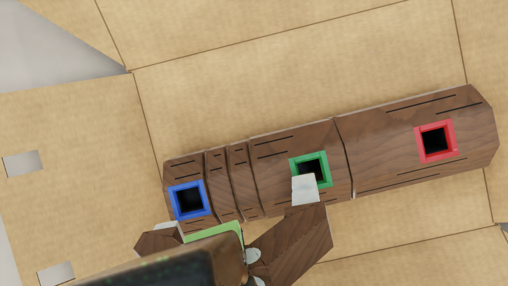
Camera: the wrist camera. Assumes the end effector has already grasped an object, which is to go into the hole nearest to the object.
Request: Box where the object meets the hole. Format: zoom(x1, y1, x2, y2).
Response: zoom(240, 130, 350, 240)
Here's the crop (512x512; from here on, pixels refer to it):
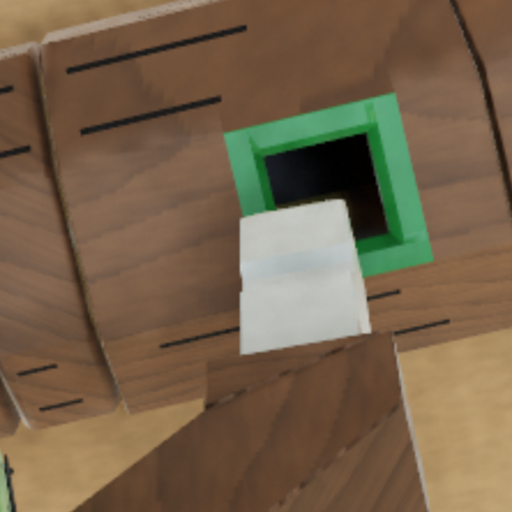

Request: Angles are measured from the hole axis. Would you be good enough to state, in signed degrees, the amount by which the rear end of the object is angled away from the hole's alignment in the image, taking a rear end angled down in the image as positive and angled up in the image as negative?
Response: +18°

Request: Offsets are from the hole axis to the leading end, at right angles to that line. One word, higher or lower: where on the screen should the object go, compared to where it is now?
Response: higher

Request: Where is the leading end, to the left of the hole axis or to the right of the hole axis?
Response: Left
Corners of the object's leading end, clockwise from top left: [249, 209], [335, 193], [353, 268], [268, 284]
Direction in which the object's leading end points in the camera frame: [0.10, -0.39, 0.91]
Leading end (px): [301, 239]
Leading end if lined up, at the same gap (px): [336, 209]
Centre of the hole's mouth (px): [328, 197]
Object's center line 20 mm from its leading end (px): [308, 333]

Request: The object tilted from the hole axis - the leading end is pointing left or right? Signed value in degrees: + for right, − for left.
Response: 3

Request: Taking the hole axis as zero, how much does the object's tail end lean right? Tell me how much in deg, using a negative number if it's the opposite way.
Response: -3
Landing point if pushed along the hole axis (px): [294, 225]

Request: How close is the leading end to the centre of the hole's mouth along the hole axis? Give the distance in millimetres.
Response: Unclear from nearly end-on: about 2 to 24 mm. A look from the side would help.
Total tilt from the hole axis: 18°
